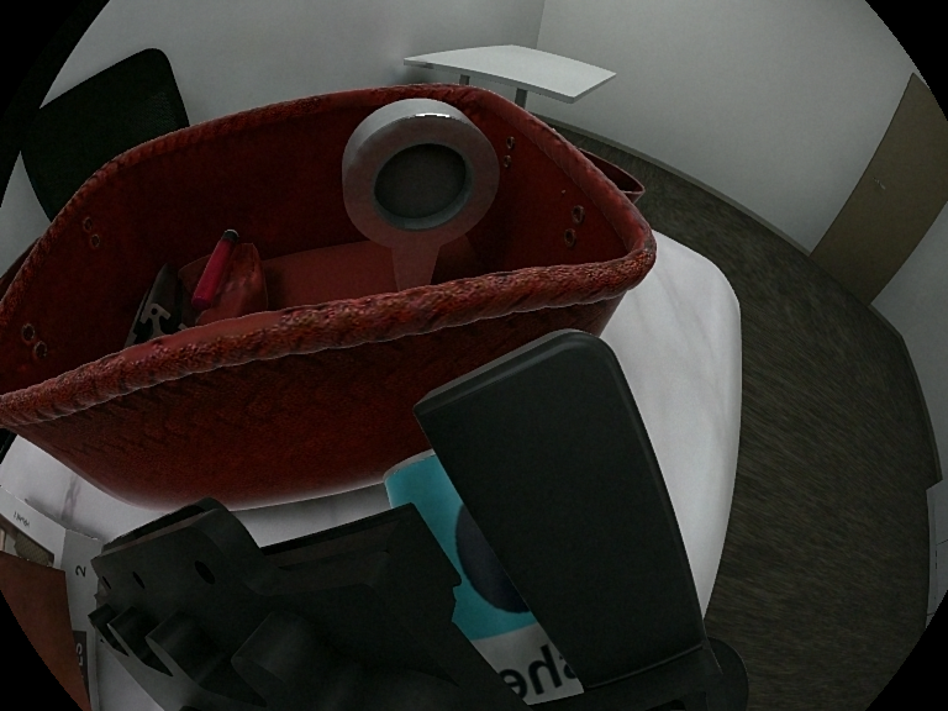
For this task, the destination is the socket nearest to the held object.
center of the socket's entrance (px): (424, 188)
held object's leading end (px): (459, 460)
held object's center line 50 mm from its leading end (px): (497, 577)
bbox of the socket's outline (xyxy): [374, 143, 472, 229]
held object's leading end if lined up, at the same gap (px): (523, 423)
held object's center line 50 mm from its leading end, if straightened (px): (498, 578)
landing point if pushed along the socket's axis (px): (391, 221)
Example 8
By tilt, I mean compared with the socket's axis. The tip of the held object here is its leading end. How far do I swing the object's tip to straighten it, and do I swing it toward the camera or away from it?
5°, away from the camera
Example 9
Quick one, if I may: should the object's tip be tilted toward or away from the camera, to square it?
Away
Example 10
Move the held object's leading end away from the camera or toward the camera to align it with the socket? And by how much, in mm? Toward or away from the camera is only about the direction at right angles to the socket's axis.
toward, 16.7 mm
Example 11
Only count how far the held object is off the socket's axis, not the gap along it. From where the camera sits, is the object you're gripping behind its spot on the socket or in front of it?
Behind
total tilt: 5°
